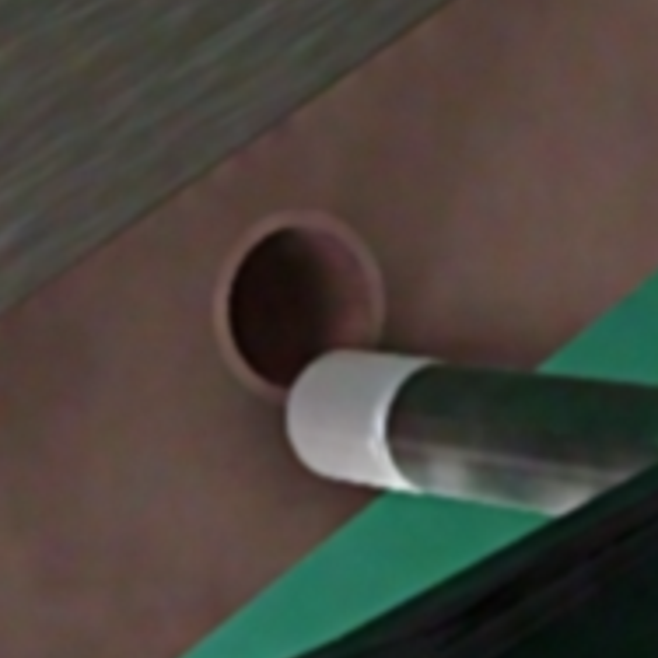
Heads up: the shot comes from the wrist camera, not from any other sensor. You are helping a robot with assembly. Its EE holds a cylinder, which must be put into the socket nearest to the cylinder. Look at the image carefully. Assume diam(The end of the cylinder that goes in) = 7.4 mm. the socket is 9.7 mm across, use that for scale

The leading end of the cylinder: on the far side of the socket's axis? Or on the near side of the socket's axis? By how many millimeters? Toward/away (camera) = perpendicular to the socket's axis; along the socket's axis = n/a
far side, 2 mm

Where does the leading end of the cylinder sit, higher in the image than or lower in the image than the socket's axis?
lower

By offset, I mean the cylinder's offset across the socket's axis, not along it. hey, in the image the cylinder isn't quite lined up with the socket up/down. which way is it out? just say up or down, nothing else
down

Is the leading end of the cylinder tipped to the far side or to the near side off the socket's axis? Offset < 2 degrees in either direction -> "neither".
near side

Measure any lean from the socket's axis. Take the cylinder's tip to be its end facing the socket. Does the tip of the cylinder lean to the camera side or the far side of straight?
It leans to the camera side, by 3.5°.

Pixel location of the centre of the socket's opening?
x=300, y=307

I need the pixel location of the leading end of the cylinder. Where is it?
x=333, y=412

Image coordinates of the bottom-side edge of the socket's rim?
x=290, y=389

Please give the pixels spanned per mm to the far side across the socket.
14.7

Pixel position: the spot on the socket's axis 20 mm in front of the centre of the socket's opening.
x=488, y=323

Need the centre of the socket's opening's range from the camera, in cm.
15.4 cm

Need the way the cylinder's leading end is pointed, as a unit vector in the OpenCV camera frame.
[-0.58, 0.02, 0.82]

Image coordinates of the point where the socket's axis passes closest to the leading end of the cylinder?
x=323, y=309

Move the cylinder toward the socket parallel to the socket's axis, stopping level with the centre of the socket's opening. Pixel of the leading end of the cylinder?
x=311, y=409
